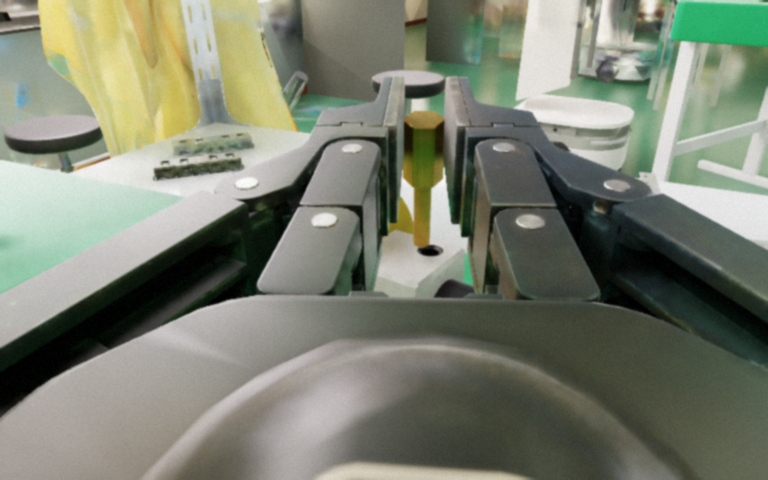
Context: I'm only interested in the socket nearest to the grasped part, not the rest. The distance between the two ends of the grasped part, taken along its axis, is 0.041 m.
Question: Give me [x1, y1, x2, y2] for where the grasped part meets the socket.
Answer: [320, 140, 460, 280]
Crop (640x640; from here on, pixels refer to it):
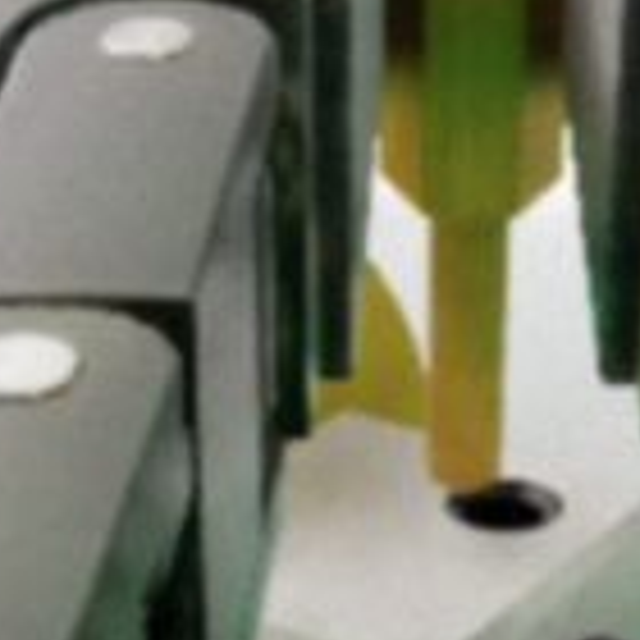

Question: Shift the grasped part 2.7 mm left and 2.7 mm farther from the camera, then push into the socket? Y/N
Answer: No. That move goes the wrong way. Swing the grasped part's top 11° farther from the camera, pivoting on its lower end. Move the grasped part 2.7 mm right and 2.7 mm farther from the camera. Then push it straight in.
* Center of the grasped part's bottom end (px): (463, 476)
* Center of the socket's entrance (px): (503, 504)
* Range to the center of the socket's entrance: 18.0 cm
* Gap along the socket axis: 3.4 mm
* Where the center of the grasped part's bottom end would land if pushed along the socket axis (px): (462, 522)
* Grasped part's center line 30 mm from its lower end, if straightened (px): (471, 36)
